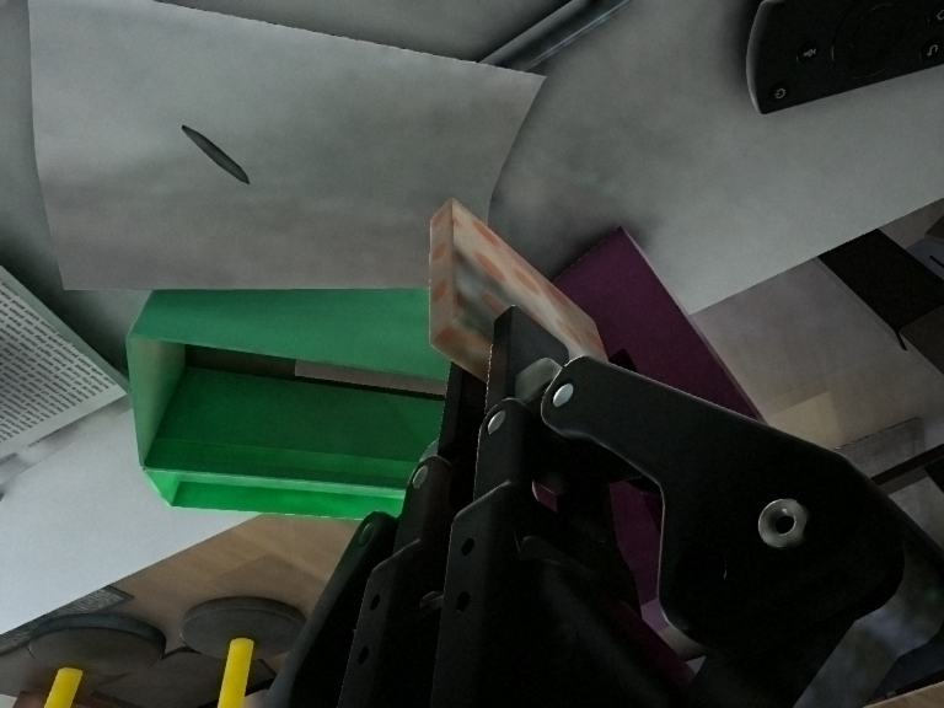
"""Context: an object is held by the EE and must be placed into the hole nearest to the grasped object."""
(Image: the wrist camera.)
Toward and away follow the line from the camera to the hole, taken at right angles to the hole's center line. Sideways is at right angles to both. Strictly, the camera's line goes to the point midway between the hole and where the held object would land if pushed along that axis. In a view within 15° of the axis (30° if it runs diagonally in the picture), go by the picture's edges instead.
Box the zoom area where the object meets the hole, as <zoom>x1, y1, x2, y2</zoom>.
<zoom>400, 240, 800, 640</zoom>
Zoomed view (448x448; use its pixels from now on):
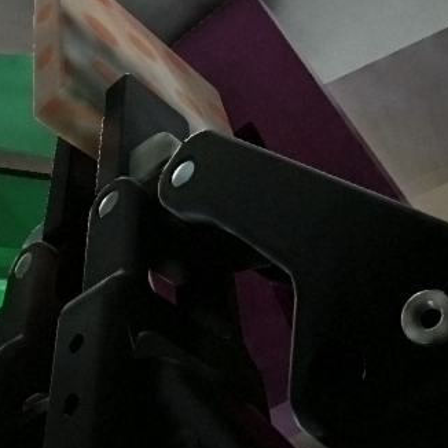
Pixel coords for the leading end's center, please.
(227, 167)
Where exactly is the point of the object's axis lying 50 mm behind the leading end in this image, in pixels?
(109, 83)
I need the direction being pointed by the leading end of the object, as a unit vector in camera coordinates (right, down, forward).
[0.75, 0.49, 0.45]
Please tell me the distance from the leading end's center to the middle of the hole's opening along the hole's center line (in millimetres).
12 mm
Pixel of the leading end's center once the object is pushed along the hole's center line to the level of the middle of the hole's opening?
(248, 184)
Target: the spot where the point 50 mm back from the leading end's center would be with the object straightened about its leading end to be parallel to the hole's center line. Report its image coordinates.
(122, 80)
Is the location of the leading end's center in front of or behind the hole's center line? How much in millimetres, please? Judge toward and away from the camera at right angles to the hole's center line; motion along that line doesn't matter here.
Behind, 14 mm
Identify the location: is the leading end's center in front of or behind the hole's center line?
Behind
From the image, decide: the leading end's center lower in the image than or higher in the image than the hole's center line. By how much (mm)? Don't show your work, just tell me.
Higher, 3 mm
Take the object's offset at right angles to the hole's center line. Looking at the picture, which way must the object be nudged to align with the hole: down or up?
Down
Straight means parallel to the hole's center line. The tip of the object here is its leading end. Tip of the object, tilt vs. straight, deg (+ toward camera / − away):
5°
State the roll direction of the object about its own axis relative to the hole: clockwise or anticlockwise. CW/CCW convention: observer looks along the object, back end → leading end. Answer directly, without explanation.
Clockwise
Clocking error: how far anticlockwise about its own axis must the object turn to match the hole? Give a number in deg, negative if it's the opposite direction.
3
